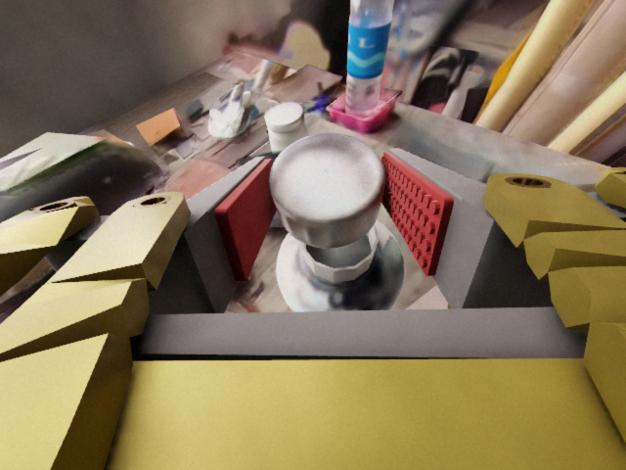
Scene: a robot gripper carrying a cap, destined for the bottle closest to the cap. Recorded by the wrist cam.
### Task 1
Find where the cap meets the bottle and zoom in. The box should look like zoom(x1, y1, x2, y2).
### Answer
zoom(280, 140, 450, 310)
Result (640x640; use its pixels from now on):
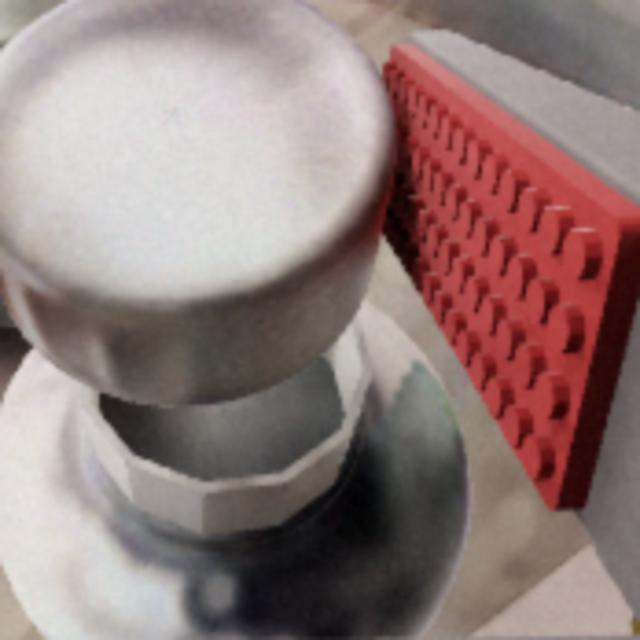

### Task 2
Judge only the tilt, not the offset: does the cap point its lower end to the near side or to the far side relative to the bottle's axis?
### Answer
Far side

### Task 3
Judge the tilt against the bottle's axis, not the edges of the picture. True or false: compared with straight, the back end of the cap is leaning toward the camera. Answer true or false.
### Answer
true

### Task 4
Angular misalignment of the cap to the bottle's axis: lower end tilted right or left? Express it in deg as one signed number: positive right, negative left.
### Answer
-1

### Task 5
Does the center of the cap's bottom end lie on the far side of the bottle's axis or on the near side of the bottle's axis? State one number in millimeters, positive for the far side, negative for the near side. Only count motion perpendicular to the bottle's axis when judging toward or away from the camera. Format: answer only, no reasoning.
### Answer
6.3
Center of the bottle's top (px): (220, 354)
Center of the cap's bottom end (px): (181, 236)
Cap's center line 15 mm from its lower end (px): (179, 160)
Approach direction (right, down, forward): [0.09, 0.52, 0.85]
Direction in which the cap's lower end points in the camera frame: [0.08, 0.45, 0.89]
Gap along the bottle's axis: 19.0 mm
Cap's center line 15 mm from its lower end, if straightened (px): (177, 151)
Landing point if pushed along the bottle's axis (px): (186, 318)
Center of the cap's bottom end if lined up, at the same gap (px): (221, 274)
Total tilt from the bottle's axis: 5°
